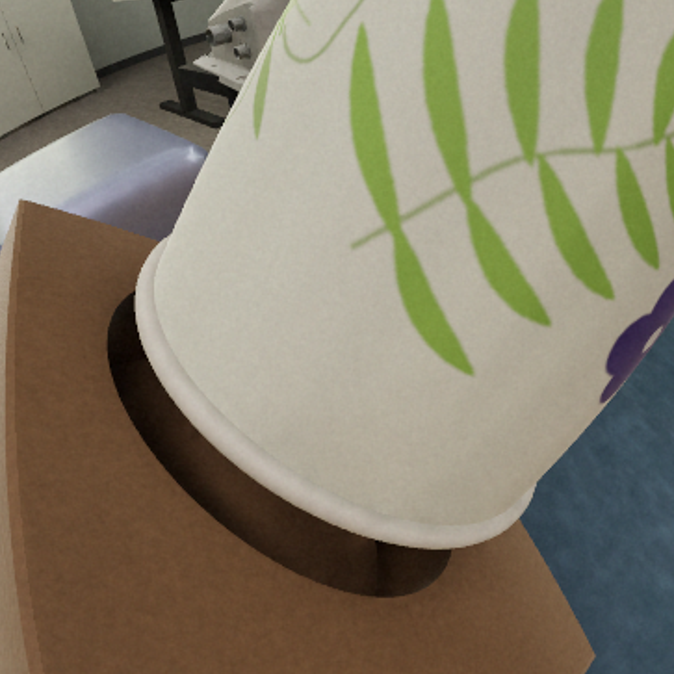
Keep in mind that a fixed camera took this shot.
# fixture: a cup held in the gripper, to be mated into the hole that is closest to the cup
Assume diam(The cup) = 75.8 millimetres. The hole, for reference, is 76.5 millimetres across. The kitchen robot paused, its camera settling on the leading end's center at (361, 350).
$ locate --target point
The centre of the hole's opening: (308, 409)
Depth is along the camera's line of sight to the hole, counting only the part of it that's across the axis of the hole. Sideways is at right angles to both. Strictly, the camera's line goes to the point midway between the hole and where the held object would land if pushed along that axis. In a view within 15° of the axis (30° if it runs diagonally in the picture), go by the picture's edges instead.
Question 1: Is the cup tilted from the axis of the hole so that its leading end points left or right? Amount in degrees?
6 degrees right
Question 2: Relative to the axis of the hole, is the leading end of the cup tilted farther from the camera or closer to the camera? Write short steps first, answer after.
If it were straight, the cup would be seen about 74° from end-on
It's seen about 59° from end-on
Its rear end leans 74 - 59 = 15° closer to the camera, so its leading end points farther from the camera
Answer: Farther
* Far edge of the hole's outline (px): (351, 360)
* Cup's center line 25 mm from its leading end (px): (440, 228)
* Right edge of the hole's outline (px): (453, 543)
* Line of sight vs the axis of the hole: 64 degrees
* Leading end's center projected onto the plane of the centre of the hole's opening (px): (309, 410)
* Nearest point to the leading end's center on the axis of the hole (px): (360, 349)
